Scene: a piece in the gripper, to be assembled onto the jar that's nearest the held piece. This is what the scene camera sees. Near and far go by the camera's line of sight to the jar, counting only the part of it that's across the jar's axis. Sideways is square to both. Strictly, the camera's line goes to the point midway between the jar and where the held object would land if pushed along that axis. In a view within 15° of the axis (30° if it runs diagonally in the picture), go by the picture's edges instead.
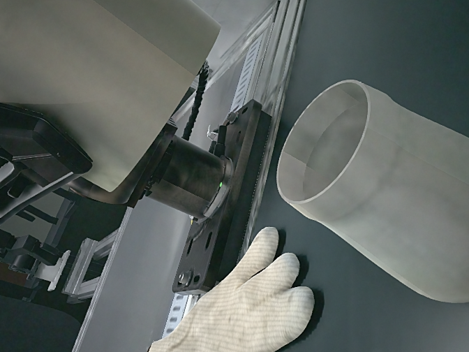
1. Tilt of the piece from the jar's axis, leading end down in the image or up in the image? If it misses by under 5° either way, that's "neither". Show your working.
Leading end at (162, 107)
30 mm back along its center line: (46, 28)
If it were straight, that would be at (37, 41)
The difference has a component of 15.2 px up in the image
At about 4.52 px/mm, that's 15.2 / 4.52 = 3.4 mm
Its rear end leans asin(3.4 / 30) = 7° that way, so its leading end points down in the image
Final answer: Down
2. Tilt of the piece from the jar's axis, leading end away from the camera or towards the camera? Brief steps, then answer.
Leading end at (162, 107)
30 mm back along its center line: (46, 28)
If it were straight, that would be at (37, 41)
The difference has a component of 1.5 px away from the camera
At about 0.77 px/mm, that's 1.5 / 0.77 = 1.9 mm
Its rear end leans asin(1.9 / 30) = 4° that way, so its leading end points towards the camera
Final answer: Towards
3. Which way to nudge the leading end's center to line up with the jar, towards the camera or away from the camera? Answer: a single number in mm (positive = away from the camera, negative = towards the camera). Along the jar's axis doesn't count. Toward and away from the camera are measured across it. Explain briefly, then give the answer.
Leading end at (162, 107), jar at (318, 141)
Gap along the axis ≈ 51.1 mm
Pushed straight on, it lands at (313, 188)
Its miss has a component of 19.7 px towards the camera
Scale that way ≈ 1.57 px/mm
Offset = 19.7 / 1.57 = 12.5 mm
Final answer: 12.5
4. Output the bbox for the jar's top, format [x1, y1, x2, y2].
[276, 79, 371, 205]
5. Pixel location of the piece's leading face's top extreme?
(218, 24)
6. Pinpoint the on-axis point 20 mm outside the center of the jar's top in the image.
(270, 112)
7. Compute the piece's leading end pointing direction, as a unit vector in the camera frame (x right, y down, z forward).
[0.76, 0.50, 0.40]
